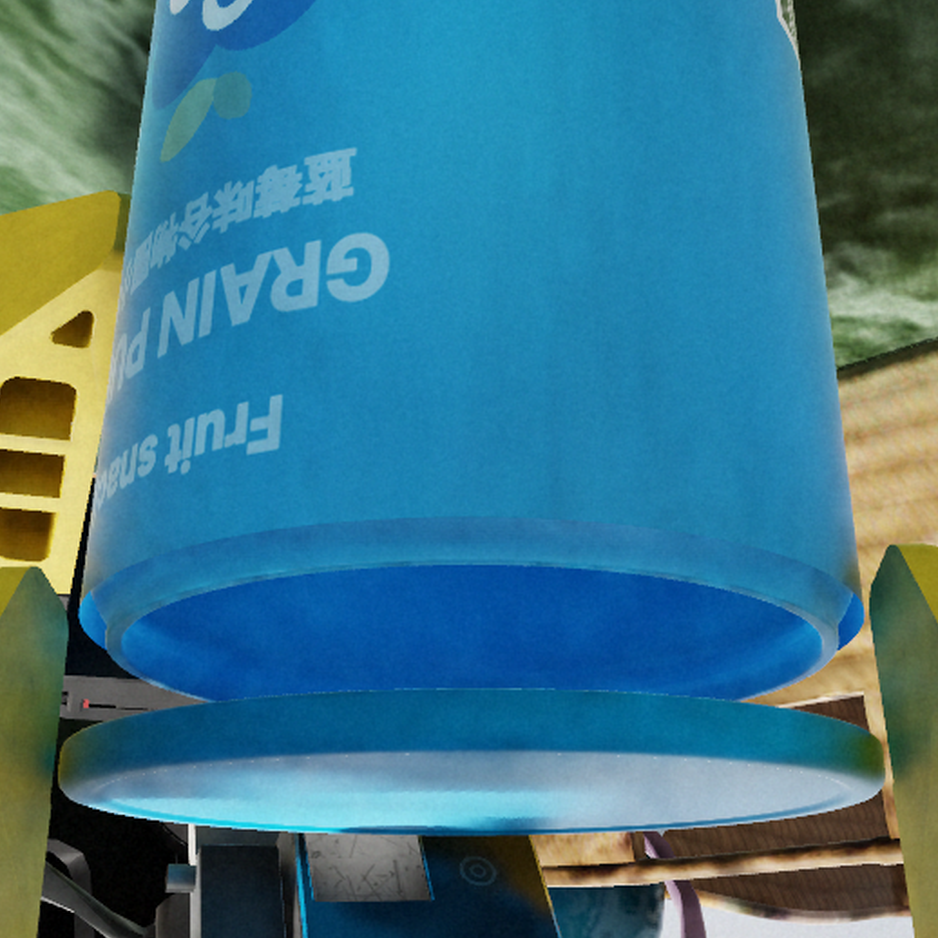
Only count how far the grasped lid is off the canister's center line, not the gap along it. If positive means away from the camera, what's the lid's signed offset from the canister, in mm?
+7.3 mm

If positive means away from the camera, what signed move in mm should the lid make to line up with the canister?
-7.3 mm

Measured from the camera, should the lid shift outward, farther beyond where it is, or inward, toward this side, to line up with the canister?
Inward
